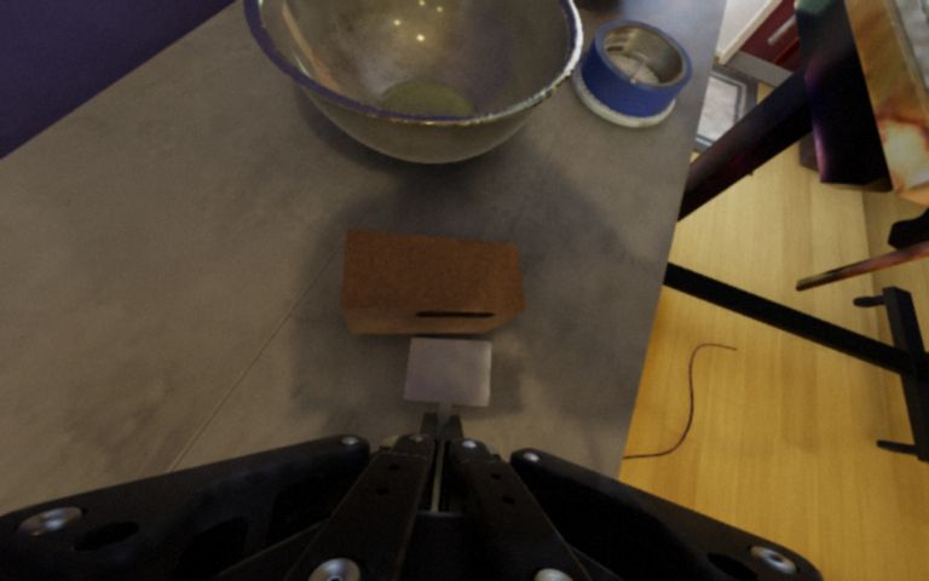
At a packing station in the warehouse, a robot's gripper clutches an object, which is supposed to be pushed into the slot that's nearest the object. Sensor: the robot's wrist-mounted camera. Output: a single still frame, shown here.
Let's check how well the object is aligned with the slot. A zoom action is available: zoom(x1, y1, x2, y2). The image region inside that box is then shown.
zoom(310, 291, 600, 581)
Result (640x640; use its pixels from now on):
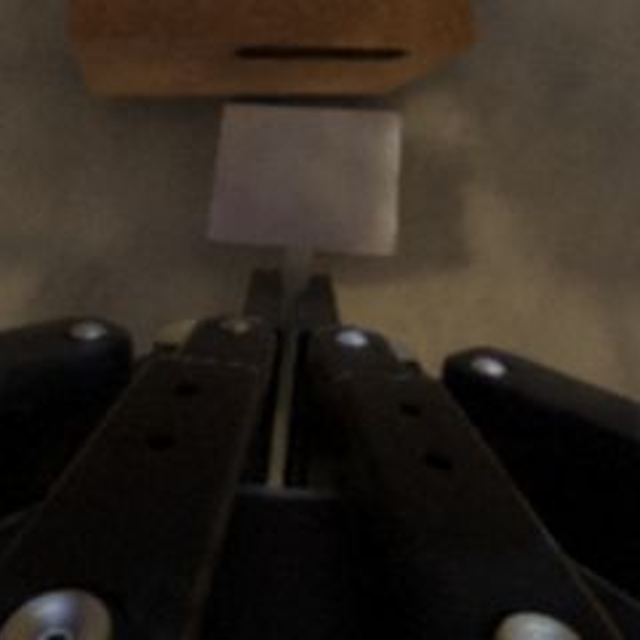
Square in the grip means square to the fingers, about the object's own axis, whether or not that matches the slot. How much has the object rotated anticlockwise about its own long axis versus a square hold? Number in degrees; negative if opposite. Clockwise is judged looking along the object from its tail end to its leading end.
14
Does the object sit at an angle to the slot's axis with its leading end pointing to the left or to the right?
Right
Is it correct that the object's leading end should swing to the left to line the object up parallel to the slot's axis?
Yes
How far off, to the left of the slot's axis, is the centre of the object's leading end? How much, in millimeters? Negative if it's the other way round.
3.2
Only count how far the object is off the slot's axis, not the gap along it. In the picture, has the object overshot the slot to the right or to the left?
It has overshot to the left.
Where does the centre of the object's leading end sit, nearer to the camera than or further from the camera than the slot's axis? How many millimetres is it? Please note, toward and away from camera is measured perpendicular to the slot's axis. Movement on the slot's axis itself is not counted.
Can't tell exactly from this view: somewhere between 2.0 mm nearer and 8.0 mm further. I'd look again from closer, or from another side.
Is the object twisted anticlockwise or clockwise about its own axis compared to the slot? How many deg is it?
25° anticlockwise
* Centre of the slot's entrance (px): x=323, y=53
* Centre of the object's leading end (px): x=311, y=110
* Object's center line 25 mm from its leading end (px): x=299, y=238
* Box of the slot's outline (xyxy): [233, 46, 408, 60]
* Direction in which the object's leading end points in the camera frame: [0.07, -0.95, 0.31]
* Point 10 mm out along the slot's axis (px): x=326, y=100
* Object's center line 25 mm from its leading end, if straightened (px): x=316, y=239
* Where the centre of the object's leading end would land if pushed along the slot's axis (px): x=308, y=54
